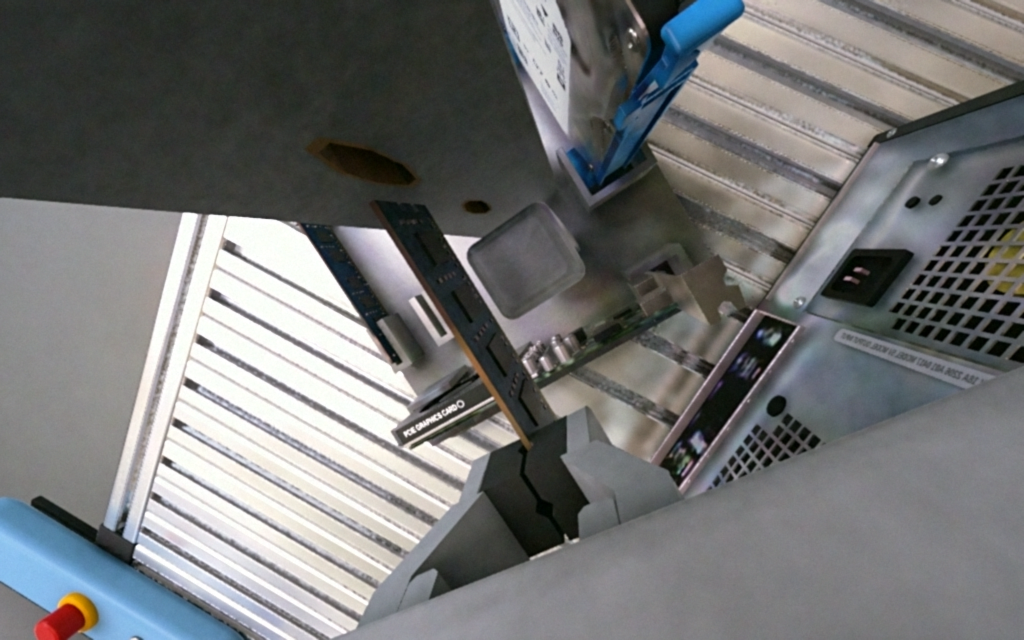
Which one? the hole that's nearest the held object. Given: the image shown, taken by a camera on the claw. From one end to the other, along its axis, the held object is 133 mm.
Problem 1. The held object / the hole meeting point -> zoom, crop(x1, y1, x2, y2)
crop(250, 120, 640, 510)
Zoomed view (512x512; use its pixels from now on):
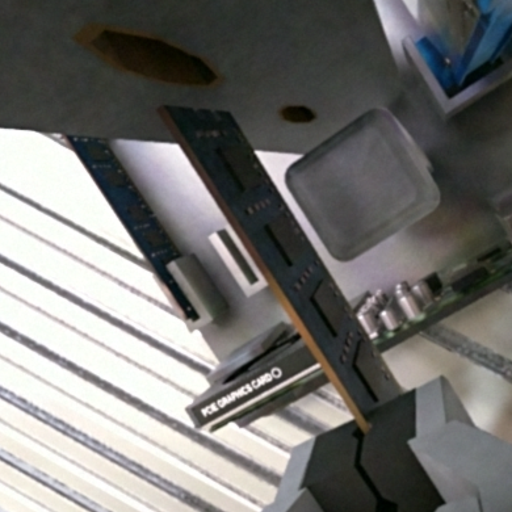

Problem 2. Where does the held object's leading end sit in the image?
x=198, y=110

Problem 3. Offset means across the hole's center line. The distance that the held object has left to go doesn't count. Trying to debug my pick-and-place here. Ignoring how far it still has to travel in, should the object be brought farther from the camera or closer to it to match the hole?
Closer

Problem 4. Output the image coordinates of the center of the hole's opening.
x=166, y=64

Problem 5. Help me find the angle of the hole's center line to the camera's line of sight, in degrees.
67°

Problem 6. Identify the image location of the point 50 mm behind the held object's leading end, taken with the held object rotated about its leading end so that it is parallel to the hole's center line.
x=350, y=346

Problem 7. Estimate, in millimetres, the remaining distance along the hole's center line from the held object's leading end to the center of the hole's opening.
4 mm

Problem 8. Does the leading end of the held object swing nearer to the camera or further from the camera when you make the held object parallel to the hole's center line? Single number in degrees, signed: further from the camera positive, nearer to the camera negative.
5

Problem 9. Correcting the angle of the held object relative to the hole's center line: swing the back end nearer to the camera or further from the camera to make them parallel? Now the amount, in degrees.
nearer, 5°

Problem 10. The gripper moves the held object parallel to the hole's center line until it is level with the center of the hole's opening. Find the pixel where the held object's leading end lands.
x=187, y=93

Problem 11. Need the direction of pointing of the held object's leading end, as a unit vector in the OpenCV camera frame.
[-0.52, -0.84, -0.15]

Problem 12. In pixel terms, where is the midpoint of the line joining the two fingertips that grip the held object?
x=390, y=436
